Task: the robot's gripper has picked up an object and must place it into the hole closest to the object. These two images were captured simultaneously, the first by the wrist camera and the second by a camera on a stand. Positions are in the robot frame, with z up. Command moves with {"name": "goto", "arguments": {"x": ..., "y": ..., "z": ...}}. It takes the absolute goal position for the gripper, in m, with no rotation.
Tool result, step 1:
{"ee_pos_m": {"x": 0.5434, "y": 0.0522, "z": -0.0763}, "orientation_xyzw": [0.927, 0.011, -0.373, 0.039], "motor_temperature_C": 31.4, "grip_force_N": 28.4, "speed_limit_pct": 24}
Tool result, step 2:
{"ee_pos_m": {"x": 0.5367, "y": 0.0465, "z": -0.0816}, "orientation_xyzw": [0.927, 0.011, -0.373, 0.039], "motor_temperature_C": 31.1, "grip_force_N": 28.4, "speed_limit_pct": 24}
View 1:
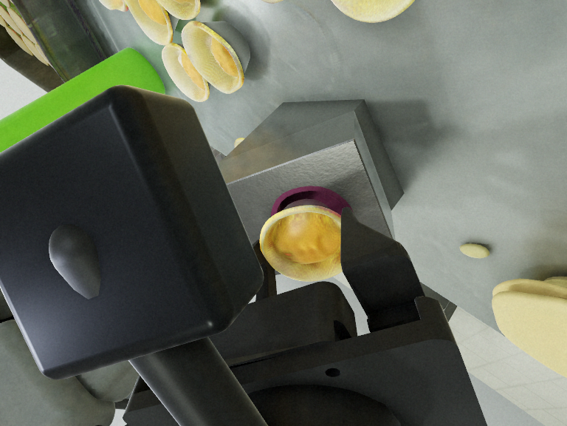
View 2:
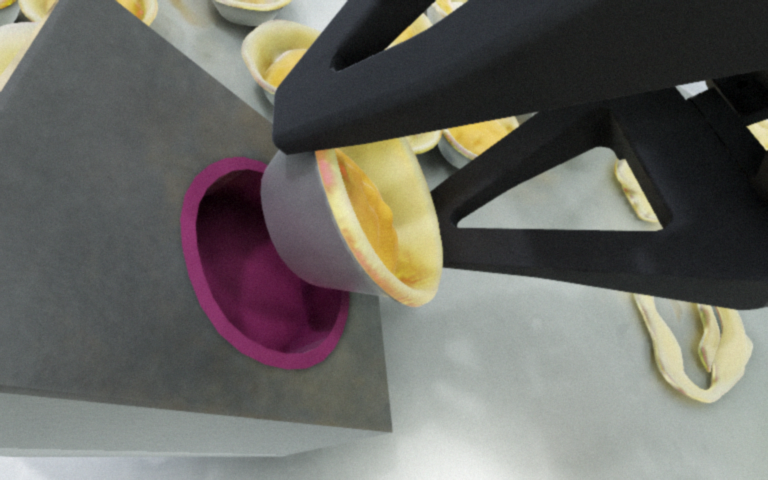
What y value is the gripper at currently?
0.0465
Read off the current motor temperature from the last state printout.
31.1 C
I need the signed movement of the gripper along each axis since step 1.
{"x": -0.0067, "y": -0.0057, "z": -0.0053}
